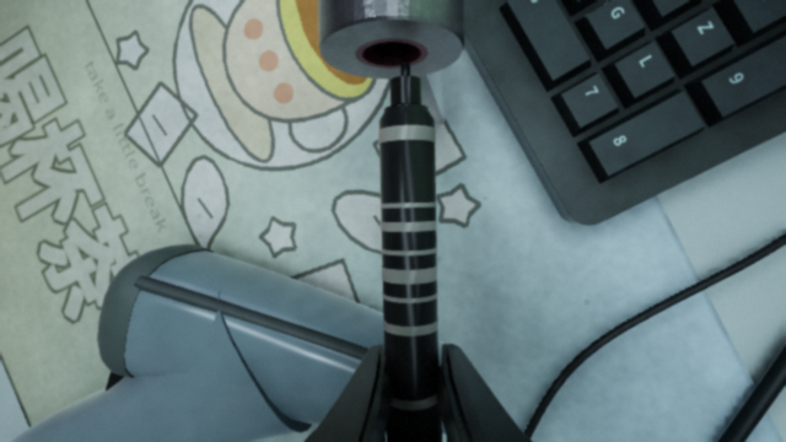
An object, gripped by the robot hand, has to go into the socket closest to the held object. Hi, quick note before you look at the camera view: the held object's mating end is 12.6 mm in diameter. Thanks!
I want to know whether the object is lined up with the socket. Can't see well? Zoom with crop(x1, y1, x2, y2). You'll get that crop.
crop(300, 0, 590, 290)
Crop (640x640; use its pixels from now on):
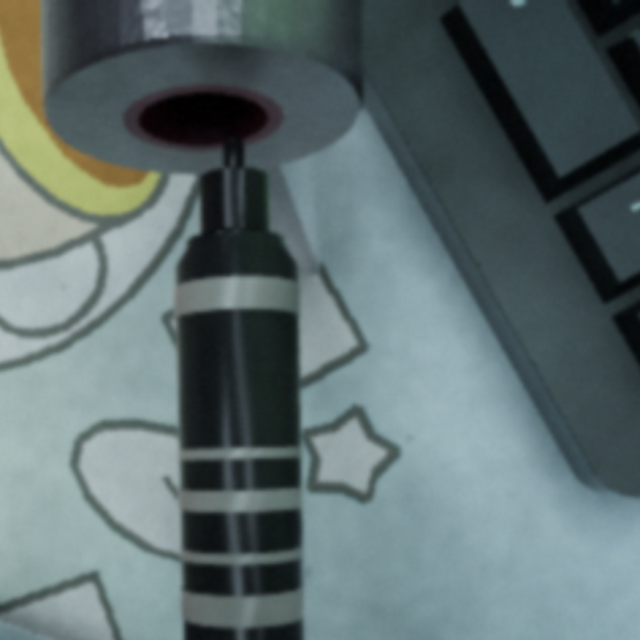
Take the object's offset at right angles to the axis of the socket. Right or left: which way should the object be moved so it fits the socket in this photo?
left
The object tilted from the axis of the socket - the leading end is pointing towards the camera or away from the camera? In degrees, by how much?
1° towards
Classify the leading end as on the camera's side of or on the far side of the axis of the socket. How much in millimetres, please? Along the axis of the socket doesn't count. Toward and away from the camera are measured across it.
3.0 mm to the camera's side
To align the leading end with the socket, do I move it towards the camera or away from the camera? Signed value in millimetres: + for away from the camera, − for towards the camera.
3.0
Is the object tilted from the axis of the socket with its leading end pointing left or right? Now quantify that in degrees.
0°
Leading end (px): x=233, y=135
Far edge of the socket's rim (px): x=204, y=145
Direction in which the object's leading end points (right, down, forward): [-0.02, -1.00, -0.04]
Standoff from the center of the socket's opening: 2.8 mm
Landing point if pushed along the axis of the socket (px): x=232, y=107
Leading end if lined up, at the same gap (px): x=203, y=148
